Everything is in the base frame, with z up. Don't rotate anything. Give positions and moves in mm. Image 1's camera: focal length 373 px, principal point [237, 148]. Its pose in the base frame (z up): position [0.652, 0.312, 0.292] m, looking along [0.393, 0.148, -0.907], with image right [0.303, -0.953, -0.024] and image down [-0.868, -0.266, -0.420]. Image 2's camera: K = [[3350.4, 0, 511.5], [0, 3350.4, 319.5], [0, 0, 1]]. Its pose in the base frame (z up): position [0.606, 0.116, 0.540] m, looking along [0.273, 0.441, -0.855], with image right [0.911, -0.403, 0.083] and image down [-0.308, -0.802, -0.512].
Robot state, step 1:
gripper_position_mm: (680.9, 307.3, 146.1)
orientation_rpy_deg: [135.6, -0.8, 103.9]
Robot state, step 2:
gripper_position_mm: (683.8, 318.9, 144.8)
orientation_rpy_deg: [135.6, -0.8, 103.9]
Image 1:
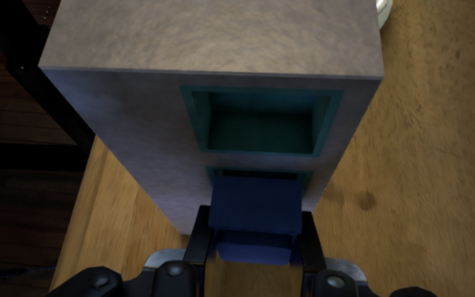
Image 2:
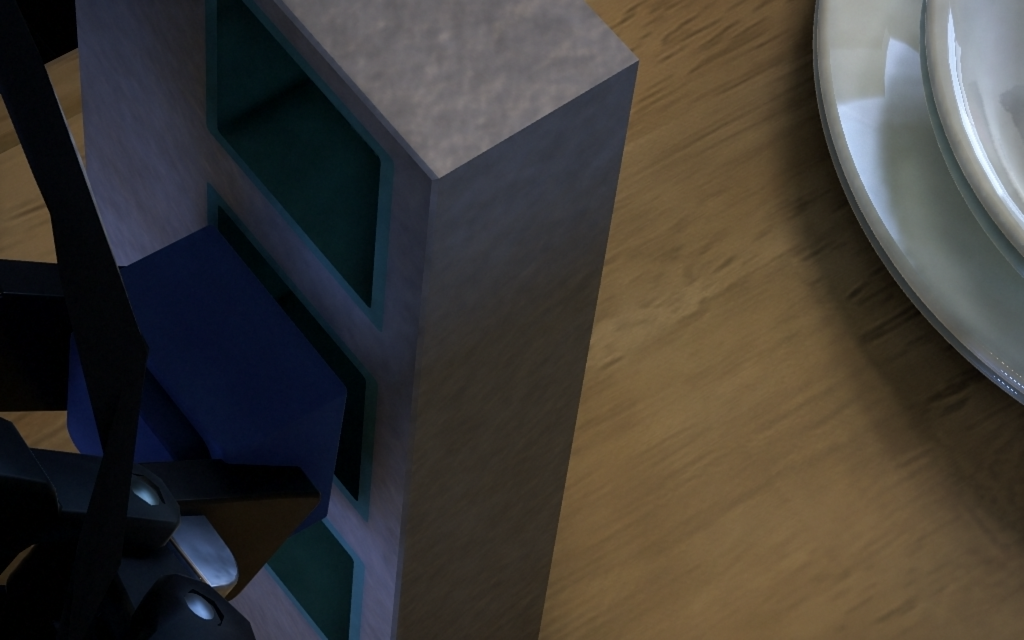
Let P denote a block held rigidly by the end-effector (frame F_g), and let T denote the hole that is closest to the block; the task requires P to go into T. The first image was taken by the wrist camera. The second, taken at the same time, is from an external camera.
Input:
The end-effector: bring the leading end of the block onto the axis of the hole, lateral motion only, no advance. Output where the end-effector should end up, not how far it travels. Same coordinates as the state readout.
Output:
(683.8, 318.8, 146.4)

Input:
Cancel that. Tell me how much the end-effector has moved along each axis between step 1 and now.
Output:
(2.9, 11.6, -1.3)

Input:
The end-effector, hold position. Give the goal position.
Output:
(683.8, 318.9, 144.8)
